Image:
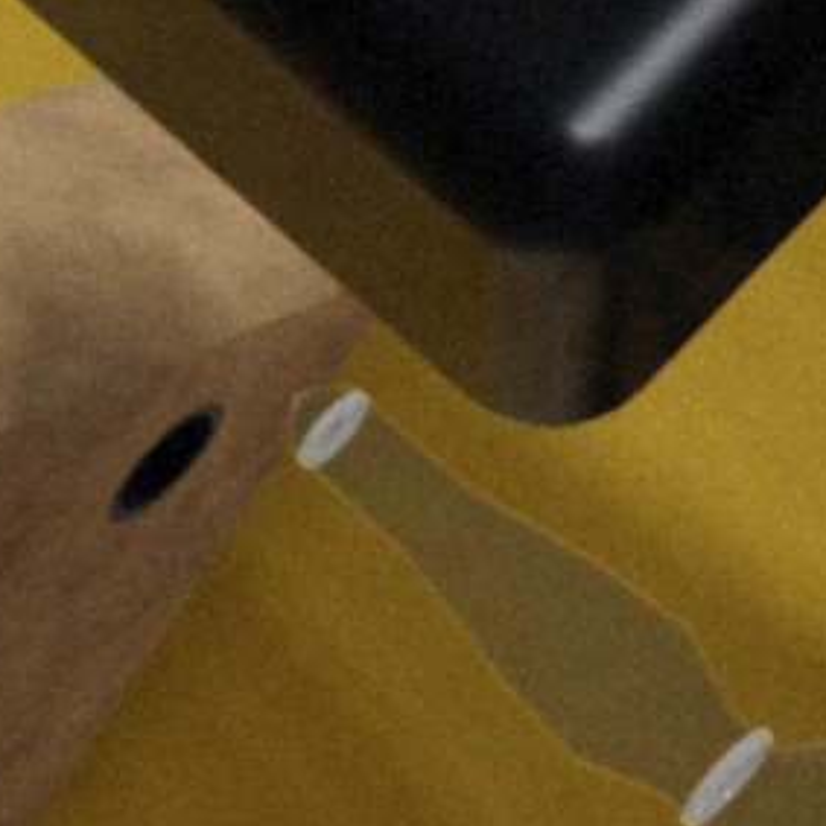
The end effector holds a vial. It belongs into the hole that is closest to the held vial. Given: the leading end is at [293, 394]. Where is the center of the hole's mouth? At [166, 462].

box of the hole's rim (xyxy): [120, 414, 212, 510]
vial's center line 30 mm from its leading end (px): [698, 754]
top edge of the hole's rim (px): [211, 415]
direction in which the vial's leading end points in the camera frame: [-0.73, -0.66, 0.19]
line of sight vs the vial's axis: 74 degrees
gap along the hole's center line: 4 mm
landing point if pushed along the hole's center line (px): [240, 343]
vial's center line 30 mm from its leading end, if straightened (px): [687, 767]

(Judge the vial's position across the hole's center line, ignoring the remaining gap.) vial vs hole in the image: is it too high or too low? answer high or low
high

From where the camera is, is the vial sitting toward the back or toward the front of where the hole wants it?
front

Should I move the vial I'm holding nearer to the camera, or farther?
I should move it farther.

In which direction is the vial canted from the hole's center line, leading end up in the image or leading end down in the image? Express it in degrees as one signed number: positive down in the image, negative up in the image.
2
